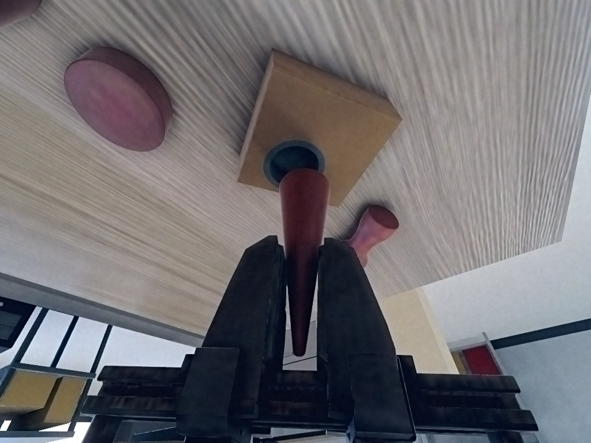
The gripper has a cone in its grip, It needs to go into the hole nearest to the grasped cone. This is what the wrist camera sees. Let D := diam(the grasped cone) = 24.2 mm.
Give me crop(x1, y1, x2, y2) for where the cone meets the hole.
crop(200, 120, 490, 410)
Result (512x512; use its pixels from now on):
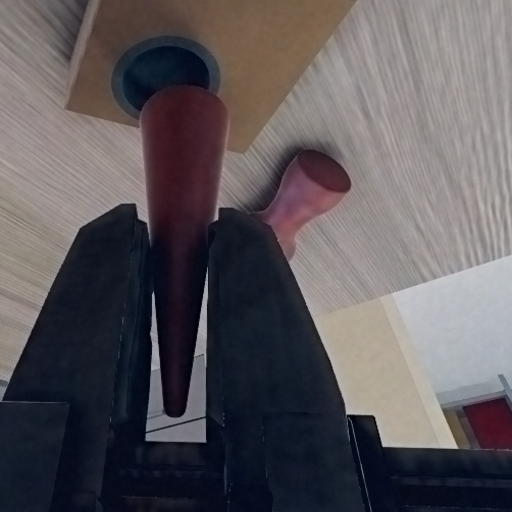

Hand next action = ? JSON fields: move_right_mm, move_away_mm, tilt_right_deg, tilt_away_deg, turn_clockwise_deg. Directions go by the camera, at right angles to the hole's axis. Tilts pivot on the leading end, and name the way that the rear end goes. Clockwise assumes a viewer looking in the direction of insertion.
{"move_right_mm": -3.6, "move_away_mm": -1.0, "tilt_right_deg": 6, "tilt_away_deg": 5, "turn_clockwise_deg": 0}
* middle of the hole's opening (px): (166, 84)
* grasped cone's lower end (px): (184, 122)
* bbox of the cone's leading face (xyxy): [139, 84, 229, 155]
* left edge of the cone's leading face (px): (140, 125)
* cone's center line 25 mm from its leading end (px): (183, 188)
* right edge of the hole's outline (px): (209, 78)
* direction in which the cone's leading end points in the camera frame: [0.04, -0.70, 0.71]
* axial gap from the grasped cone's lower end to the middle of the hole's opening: 16 mm
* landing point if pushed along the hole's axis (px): (178, 85)
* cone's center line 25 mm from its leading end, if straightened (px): (195, 193)
